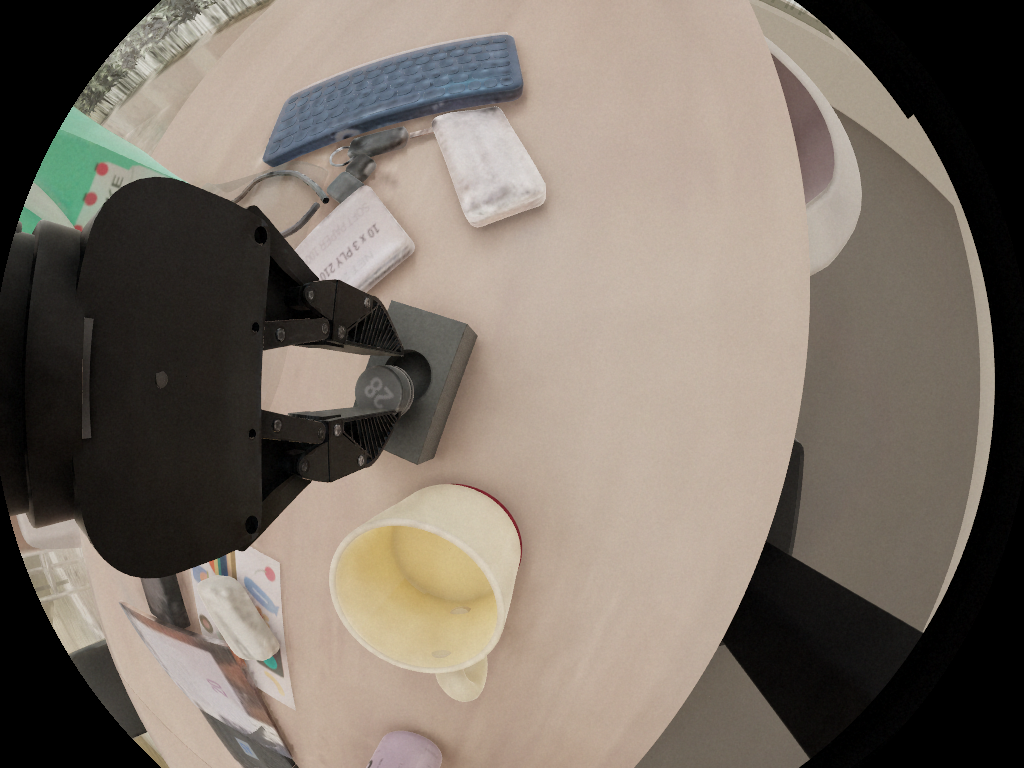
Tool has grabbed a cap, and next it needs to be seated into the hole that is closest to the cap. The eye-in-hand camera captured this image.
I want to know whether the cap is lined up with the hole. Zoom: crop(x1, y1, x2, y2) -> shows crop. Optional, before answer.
crop(320, 330, 460, 470)
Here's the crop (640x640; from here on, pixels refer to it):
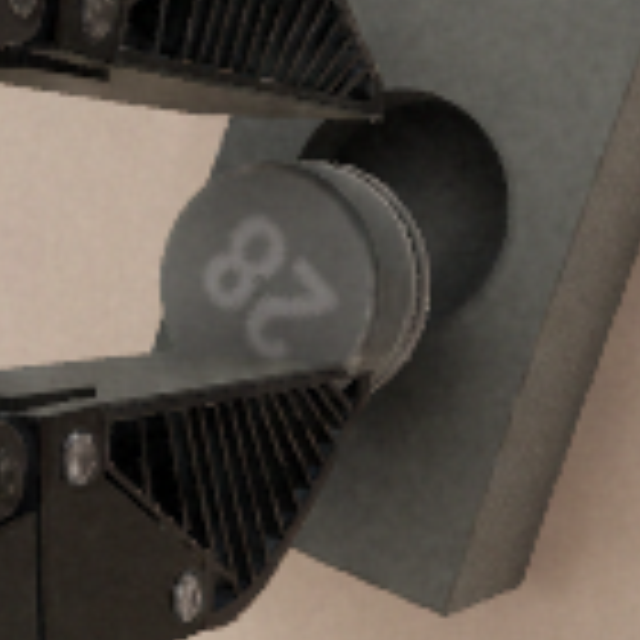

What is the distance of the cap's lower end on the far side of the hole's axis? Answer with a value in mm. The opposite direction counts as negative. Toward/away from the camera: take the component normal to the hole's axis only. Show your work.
Leading end at (319,283), hole at (393,210)
Gap along the axis ≈ 9.9 mm
Pushed straight in, it lands at (350,287)
Its miss has a component of 28.0 px away from the camera
Scale that way ≈ 6.87 px/mm
Offset = 28.0 / 6.87 = 4.1 mm
=> 4.1

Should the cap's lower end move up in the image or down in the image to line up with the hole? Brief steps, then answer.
Leading end at (319,283), hole at (393,210)
Gap along the axis ≈ 9.9 mm
Pushed straight in, it lands at (350,287)
Its miss has a component of 84.4 px down in the image
Scale that way ≈ 7.58 px/mm
Offset = 84.4 / 7.58 = 11.1 mm
=> Up

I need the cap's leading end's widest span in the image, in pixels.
242 px

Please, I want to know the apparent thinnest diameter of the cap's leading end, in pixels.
217 px

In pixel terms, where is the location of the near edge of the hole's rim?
(506,231)

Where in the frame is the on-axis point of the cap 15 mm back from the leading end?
(270,286)

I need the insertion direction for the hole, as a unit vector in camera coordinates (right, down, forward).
[0.09, 0.08, 0.99]

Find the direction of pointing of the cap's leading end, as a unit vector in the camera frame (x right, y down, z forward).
[0.07, 0.00, 1.00]

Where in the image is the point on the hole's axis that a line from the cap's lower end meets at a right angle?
(364,202)

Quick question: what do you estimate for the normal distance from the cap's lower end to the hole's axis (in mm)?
11.9 mm
